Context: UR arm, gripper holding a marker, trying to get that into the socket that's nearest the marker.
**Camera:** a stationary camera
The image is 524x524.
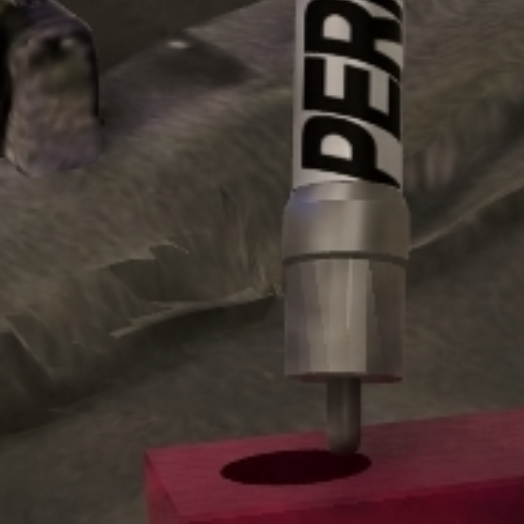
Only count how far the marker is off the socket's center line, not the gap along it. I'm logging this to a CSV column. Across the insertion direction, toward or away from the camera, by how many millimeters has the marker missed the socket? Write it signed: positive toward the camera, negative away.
-2.7
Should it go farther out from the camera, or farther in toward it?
Farther in toward the camera, 2.7 mm.
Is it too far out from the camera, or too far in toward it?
Too far out from the camera, 2.7 mm.
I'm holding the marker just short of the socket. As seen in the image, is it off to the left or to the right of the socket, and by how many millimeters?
To the right, 4.6 mm
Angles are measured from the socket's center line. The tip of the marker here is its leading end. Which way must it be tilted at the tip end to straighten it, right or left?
right
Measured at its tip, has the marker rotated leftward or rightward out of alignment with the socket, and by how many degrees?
Leftward, 5°
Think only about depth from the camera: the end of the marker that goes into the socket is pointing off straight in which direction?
Toward the camera
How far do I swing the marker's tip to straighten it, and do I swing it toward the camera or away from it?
16°, away from the camera
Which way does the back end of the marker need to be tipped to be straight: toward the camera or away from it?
The back end needs to be tipped toward the camera.
